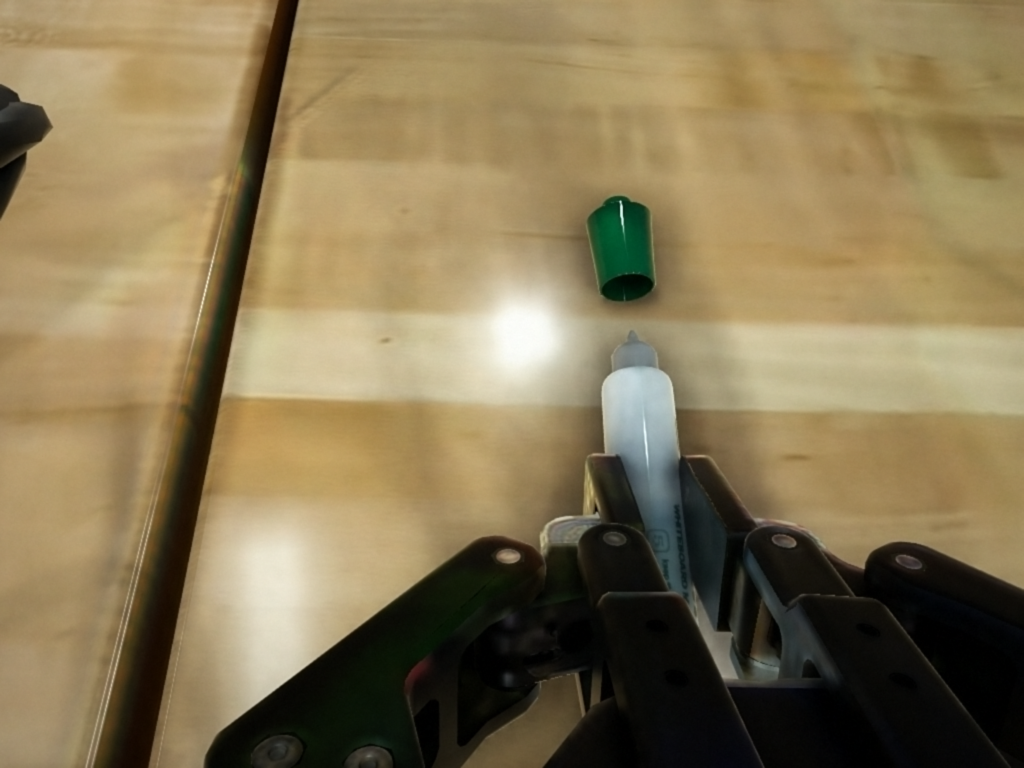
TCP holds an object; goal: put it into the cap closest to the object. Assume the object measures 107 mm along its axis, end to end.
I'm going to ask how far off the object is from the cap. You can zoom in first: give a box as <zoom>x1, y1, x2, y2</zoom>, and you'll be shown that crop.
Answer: <zoom>490, 170, 800, 480</zoom>
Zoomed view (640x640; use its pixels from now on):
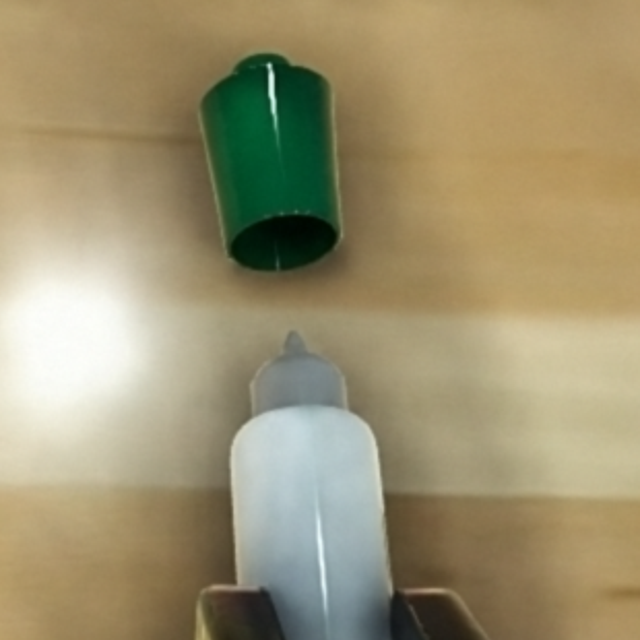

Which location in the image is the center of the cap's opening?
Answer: (283,243)

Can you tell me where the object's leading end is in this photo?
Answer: (293,332)

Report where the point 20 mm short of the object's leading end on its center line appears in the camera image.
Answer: (304,471)

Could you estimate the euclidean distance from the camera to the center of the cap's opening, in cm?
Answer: 19.5 cm

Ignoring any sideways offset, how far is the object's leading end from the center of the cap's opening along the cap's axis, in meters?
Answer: 0.012 m

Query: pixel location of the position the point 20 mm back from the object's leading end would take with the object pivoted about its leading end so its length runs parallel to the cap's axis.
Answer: (311,477)

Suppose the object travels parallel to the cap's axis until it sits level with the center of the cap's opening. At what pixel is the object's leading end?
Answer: (282,251)

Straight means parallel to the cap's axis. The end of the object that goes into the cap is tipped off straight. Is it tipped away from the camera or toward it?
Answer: away

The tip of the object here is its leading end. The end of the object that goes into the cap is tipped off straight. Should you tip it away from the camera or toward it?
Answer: toward

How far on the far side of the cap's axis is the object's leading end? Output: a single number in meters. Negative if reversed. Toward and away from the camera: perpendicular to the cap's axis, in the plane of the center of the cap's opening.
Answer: 0.002

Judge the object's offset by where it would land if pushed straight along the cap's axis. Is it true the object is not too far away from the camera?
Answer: No

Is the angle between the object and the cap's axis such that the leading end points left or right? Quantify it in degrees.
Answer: Right, 2.2 degrees

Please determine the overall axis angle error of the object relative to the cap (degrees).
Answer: 6.1 degrees
